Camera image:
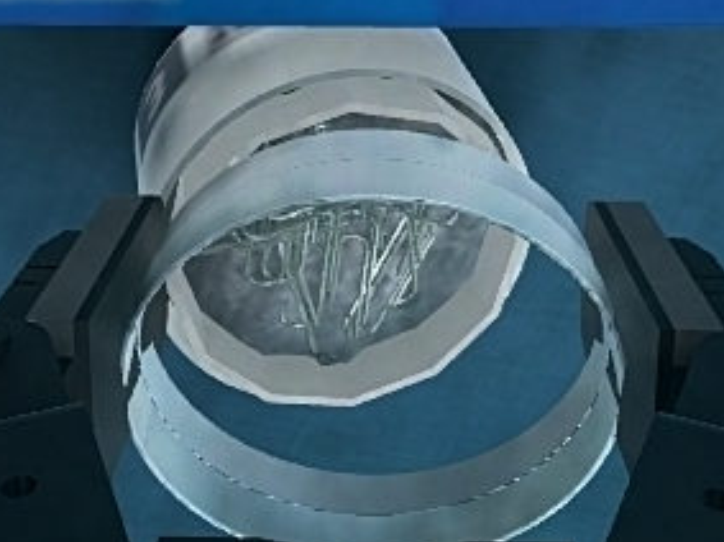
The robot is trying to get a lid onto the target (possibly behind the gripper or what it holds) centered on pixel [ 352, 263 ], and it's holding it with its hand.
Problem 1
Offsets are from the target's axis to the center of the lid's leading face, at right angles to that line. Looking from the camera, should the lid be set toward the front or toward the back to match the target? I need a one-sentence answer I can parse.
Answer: It should be set toward the back.
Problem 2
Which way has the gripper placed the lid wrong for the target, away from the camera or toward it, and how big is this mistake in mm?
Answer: Toward the camera, 2.8 mm.
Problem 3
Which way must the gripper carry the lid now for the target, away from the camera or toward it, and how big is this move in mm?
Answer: Away from the camera, 2.8 mm.
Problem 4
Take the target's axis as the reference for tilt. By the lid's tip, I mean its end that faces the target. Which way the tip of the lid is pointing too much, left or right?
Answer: It points too much to the right.
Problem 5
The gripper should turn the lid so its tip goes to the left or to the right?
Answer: So the tip goes to the left.
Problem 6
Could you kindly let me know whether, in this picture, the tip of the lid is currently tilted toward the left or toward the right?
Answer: The tip is tilted toward the right.
